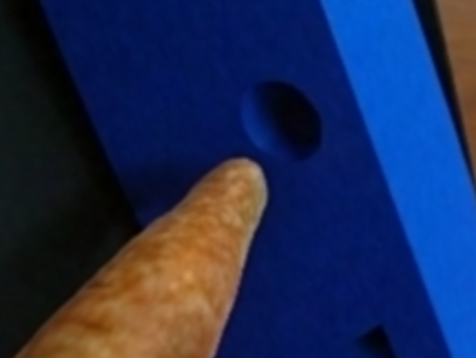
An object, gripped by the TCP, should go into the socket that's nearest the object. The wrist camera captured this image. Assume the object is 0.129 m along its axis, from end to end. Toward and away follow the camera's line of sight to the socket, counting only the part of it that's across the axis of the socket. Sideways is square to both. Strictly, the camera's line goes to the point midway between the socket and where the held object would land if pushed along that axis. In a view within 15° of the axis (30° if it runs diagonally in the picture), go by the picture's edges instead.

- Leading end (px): [250, 167]
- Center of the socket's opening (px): [280, 121]
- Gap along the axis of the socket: 4.3 mm
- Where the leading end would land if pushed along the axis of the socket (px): [264, 153]
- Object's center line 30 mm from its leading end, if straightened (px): [127, 288]
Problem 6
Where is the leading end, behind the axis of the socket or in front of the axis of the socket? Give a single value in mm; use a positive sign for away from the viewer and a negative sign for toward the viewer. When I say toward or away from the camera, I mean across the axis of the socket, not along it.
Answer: 6.8
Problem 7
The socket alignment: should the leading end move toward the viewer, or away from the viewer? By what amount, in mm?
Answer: Toward, 6.8 mm
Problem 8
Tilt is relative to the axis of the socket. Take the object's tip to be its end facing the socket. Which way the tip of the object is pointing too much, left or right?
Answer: It points too much to the left.
